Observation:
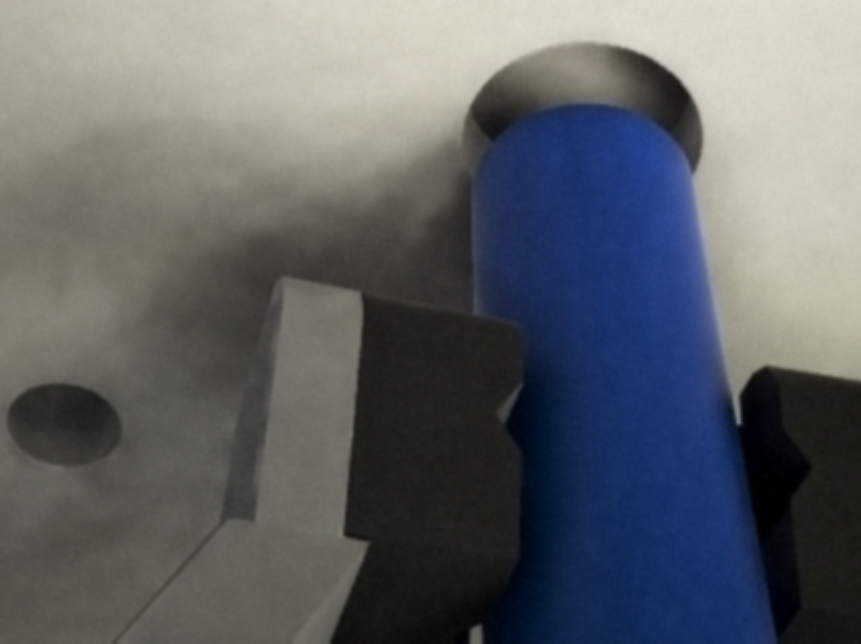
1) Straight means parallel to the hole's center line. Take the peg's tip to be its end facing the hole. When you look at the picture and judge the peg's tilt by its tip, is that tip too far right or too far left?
The tip is too far left.
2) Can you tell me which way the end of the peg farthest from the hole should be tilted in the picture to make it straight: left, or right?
Left
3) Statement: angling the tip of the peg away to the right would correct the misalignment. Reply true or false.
true
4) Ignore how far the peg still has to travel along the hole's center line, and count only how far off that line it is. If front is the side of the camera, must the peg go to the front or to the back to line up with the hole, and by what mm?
To the front, 3.0 mm.
